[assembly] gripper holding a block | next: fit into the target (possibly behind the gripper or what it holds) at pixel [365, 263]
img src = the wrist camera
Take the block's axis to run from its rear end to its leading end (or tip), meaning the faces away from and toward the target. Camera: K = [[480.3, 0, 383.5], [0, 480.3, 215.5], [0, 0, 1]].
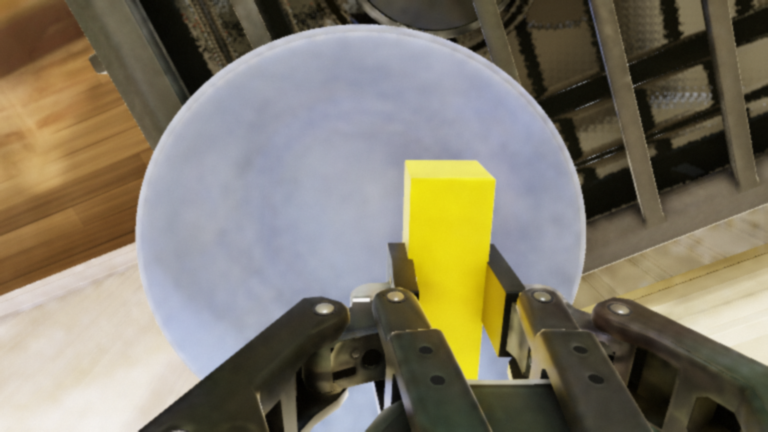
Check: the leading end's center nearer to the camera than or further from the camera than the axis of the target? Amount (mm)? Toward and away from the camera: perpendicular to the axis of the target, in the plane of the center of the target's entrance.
Further, 5.3 mm
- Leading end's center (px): [435, 264]
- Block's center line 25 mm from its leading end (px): [445, 295]
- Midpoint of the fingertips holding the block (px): [438, 268]
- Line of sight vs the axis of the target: 24°
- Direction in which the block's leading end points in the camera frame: [-0.03, -0.32, 0.95]
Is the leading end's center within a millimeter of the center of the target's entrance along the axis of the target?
Yes
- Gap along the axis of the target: 0.8 mm
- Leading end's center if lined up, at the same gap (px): [365, 264]
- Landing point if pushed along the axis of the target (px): [435, 263]
